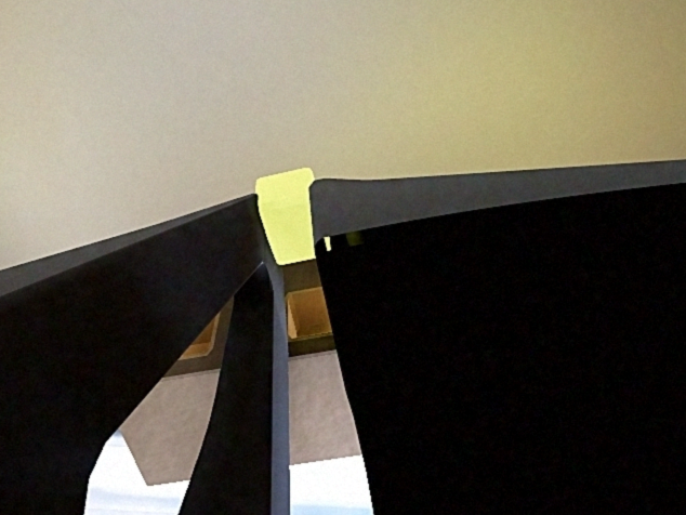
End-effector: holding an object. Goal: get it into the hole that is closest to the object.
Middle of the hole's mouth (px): [319, 310]
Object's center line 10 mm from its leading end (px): [288, 203]
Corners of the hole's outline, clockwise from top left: [287, 294], [348, 284], [355, 328], [287, 339]
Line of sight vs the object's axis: 46.1°
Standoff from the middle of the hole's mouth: 11.4 mm
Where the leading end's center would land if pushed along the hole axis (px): [314, 294]
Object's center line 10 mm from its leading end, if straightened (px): [292, 197]
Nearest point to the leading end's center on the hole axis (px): [307, 259]
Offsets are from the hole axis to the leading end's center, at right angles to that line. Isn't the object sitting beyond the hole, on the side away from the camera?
Yes
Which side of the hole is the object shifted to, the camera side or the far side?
The far side, 4.3 mm.
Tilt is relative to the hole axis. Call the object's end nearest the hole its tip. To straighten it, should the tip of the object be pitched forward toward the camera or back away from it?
The tip should be pitched forward toward the camera.
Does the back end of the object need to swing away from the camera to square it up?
Yes
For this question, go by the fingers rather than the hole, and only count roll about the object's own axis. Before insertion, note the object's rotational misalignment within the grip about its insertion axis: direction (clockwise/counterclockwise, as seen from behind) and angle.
Clockwise, 2.4°
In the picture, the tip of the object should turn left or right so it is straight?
left
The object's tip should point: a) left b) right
a
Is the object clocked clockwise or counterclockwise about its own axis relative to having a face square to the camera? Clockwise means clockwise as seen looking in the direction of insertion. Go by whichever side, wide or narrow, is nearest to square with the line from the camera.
Clockwise
